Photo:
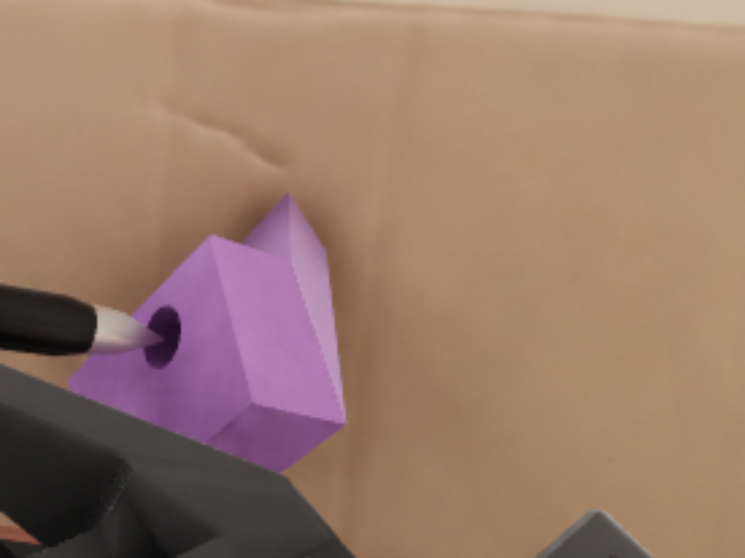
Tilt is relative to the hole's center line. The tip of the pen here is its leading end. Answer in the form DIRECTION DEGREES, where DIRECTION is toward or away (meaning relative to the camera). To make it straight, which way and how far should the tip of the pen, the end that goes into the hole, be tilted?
away 3
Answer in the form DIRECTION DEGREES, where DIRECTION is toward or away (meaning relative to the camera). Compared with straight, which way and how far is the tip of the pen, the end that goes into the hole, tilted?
toward 3
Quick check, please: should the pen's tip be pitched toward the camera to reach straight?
No
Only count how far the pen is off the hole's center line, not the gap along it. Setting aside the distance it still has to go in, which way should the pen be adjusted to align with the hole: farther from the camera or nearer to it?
Farther
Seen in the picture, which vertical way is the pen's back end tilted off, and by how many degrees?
Down, 5°
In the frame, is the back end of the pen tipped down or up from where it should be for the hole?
down
